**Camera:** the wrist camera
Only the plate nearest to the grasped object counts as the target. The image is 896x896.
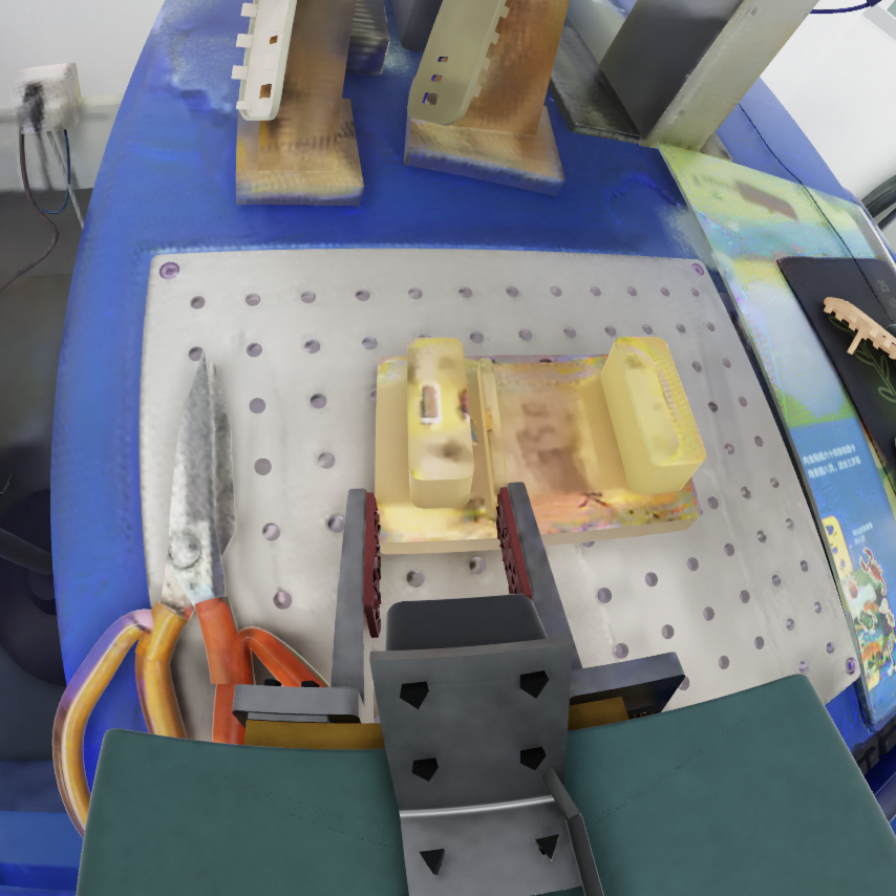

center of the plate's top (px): (550, 517)
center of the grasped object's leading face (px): (529, 452)
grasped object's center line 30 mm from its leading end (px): (544, 406)
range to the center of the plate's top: 22.5 cm
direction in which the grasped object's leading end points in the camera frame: [-0.16, 0.64, 0.75]
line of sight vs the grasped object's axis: 31.8°
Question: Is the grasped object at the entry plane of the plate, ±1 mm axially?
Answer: no
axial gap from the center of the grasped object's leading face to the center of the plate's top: 21 mm
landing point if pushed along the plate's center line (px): (510, 469)
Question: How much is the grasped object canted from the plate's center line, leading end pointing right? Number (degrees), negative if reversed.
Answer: +12.6
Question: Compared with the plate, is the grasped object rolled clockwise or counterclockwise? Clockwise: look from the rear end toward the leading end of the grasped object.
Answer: clockwise
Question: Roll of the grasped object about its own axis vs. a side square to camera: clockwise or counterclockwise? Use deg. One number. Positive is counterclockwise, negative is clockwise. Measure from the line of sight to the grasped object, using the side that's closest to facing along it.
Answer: +23.1
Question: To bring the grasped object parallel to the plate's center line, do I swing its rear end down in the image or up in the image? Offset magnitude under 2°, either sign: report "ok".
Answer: down
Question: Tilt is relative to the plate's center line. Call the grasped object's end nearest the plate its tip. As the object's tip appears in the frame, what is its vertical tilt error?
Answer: Tip tilted down
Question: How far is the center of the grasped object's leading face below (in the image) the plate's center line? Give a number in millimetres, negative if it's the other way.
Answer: -18
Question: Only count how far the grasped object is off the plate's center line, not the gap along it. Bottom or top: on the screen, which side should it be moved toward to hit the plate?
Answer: bottom
